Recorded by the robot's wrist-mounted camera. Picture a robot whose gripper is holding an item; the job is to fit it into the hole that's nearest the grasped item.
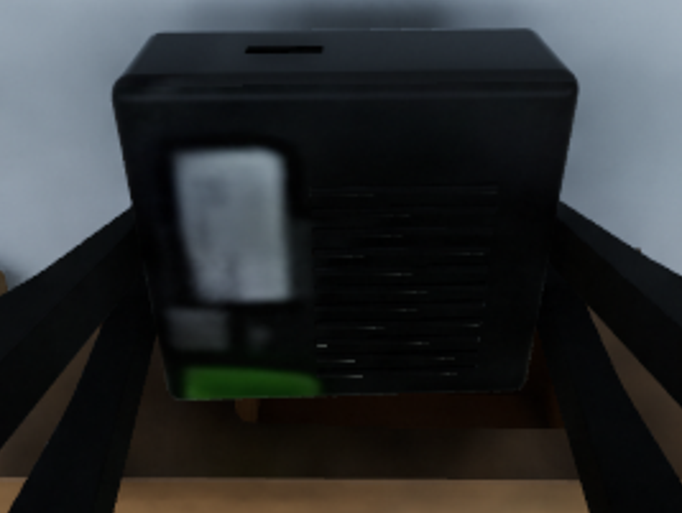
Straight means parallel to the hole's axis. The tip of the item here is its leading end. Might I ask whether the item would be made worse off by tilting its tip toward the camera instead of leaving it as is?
Yes
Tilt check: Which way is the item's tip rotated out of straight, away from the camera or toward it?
The tip is rotated 5° toward the camera.
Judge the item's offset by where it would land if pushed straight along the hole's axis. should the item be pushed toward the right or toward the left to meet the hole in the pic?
toward the right
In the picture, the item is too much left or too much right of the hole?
Too much left
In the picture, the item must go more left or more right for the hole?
More right
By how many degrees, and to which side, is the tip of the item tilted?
2° to the right
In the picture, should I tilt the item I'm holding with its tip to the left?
Yes
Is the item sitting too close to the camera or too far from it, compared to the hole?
Too close
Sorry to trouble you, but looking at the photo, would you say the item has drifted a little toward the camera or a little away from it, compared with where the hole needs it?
toward
